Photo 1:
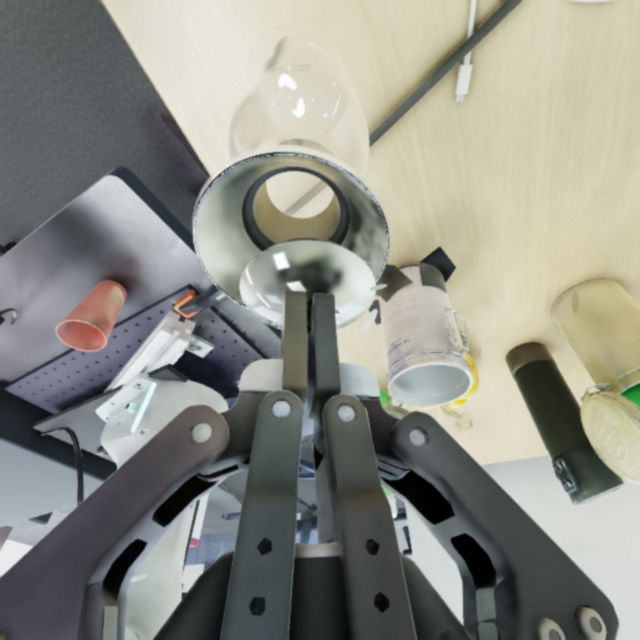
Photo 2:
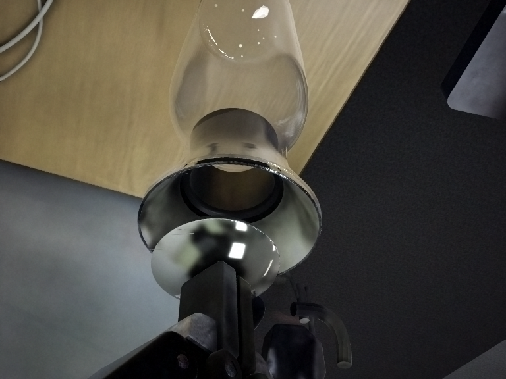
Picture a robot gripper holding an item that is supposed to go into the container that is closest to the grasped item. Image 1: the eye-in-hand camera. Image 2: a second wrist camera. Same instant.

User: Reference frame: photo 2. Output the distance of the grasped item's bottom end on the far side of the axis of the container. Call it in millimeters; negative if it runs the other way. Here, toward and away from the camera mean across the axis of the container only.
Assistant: -6.0
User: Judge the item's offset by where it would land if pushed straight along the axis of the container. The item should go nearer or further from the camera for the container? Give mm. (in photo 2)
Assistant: Further, 6.0 mm.
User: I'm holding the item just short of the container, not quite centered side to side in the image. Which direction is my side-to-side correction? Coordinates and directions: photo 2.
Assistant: Rightward.
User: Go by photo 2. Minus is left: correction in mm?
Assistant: 5.4 mm
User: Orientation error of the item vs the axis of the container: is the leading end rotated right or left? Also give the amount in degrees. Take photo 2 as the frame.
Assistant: 3° left
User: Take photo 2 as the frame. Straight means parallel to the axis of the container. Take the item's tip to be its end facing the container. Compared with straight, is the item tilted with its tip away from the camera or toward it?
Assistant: It's tilted with its tip away from the camera.
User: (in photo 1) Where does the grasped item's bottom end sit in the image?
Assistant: [308, 280]
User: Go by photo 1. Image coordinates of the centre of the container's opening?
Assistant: [290, 251]
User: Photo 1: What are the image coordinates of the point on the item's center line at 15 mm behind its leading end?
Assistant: [307, 310]
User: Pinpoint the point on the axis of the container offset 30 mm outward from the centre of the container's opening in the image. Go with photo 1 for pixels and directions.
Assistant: [285, 299]
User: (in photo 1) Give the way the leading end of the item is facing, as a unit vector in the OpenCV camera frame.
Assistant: [-0.01, -0.79, 0.62]
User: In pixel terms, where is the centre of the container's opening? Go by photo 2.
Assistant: [230, 231]
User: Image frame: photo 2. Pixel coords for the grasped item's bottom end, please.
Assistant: [216, 253]
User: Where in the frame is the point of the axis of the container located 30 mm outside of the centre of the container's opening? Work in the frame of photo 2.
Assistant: [227, 288]
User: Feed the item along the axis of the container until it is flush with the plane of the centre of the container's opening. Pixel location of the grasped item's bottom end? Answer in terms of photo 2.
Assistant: [219, 221]
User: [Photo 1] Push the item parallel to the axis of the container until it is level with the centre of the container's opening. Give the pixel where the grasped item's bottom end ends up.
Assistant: [309, 254]
